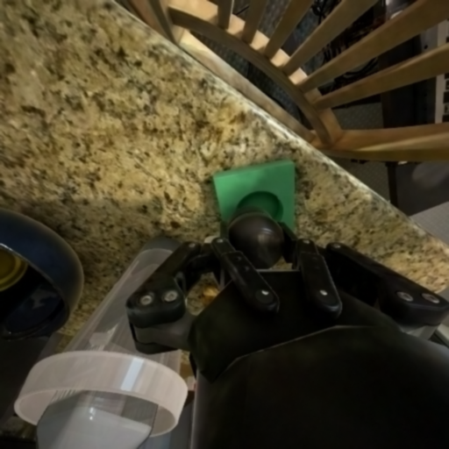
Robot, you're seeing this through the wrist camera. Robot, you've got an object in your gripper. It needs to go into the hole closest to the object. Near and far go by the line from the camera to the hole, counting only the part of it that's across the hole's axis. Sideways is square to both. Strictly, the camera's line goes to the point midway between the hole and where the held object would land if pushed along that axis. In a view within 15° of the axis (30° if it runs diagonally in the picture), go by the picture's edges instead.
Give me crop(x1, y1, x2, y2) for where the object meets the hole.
crop(190, 150, 310, 270)
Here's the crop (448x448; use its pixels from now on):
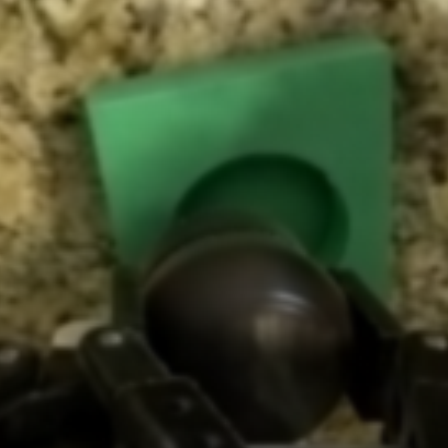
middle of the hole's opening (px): (258, 240)
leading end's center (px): (222, 288)
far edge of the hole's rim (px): (281, 311)
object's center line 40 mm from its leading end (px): (250, 378)
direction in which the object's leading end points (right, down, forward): [-0.03, -0.48, 0.88]
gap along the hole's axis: 20.7 mm
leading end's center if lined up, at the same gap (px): (272, 274)
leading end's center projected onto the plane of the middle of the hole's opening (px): (212, 253)
